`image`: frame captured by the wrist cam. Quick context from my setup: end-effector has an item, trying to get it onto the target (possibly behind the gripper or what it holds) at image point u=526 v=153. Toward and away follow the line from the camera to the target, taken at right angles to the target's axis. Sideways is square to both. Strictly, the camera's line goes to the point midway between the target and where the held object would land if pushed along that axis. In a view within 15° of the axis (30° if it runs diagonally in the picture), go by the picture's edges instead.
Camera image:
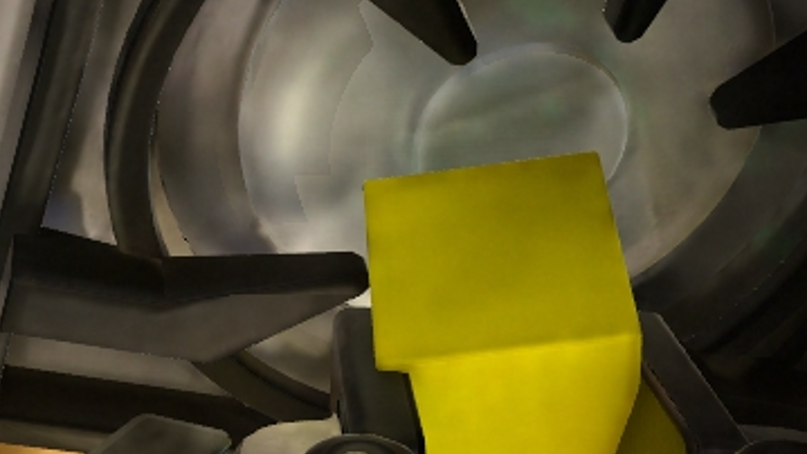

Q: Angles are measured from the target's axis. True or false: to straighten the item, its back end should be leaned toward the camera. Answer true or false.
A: true
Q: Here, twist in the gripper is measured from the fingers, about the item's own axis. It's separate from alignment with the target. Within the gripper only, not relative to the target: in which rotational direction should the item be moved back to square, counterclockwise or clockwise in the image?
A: Clockwise
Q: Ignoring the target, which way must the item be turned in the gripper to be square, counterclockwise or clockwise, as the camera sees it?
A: It must be turned clockwise in the gripper.
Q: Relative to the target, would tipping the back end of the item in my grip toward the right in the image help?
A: Yes
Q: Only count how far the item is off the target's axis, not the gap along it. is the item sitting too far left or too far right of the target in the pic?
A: too far left
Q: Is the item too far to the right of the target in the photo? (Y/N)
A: N
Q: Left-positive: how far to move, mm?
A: -9.6 mm
